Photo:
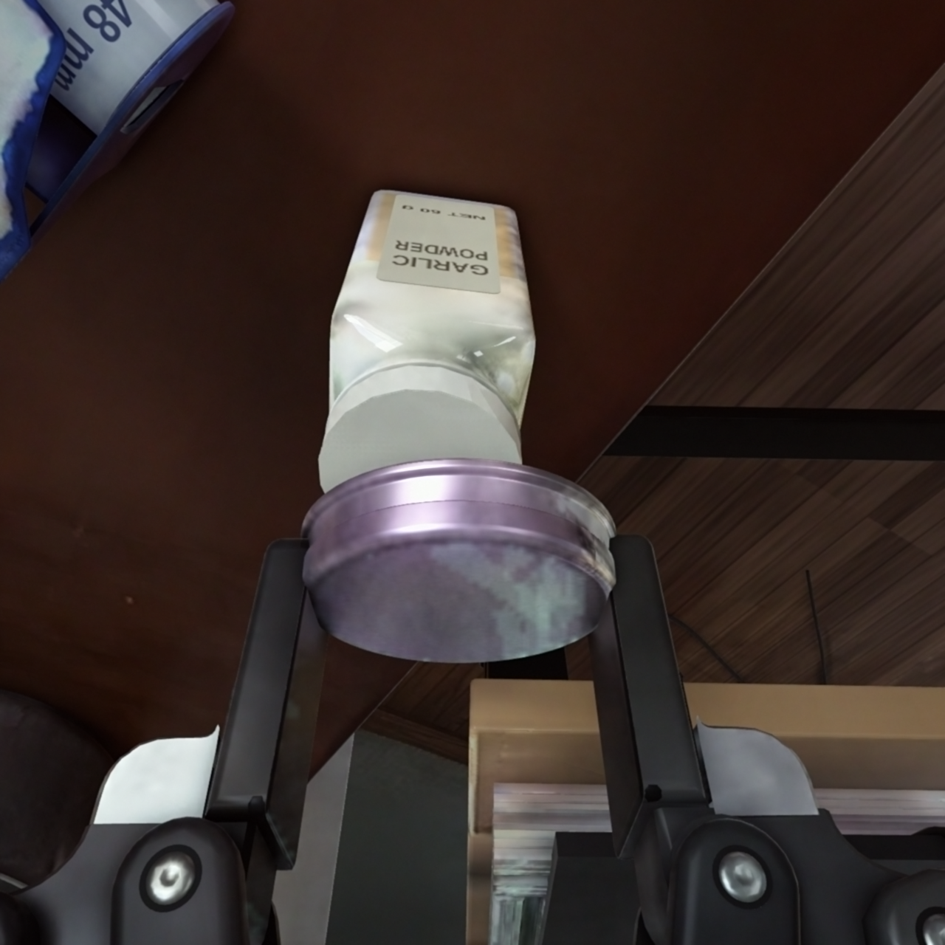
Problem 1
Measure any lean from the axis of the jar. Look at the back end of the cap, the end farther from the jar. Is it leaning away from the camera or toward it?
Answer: Away
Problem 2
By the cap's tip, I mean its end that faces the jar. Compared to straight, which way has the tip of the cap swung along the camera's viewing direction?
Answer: Toward the camera
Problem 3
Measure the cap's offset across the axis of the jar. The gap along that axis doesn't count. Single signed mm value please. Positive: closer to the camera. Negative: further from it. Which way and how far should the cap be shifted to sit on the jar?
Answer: -14.3
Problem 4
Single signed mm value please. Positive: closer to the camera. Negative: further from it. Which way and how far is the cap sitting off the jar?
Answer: 14.3
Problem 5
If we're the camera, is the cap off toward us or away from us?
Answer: toward us
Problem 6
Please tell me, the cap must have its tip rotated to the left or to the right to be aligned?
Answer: To the right.
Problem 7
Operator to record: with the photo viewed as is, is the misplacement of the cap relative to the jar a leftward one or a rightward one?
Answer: Rightward
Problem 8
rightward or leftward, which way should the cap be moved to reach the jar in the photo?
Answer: leftward
